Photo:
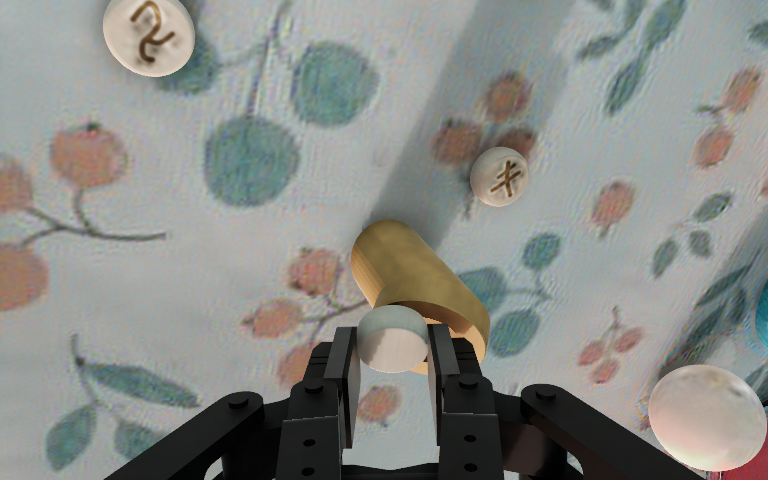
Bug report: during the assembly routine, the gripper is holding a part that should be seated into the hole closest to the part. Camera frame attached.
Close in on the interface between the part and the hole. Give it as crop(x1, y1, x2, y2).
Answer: crop(240, 180, 470, 410)
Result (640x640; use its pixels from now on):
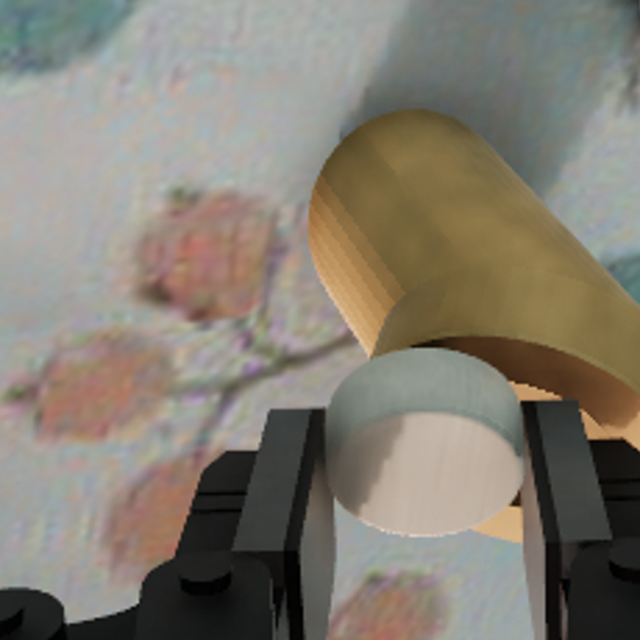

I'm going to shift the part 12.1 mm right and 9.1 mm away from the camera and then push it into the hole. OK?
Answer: No. Swing the part's rear end 15° left and 7° away from the camera, pivoting on its leading end. Then make that move, and slide it straight in.
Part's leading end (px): (423, 411)
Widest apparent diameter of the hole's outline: 203 px
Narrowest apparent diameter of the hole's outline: 120 px
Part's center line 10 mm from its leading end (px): (425, 476)
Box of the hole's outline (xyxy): [418, 380, 617, 510]
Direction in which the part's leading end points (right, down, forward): [-0.01, -0.62, 0.78]
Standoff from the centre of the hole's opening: 5.6 mm
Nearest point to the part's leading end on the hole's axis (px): (506, 483)
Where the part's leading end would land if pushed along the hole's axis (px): (435, 376)
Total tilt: 16°
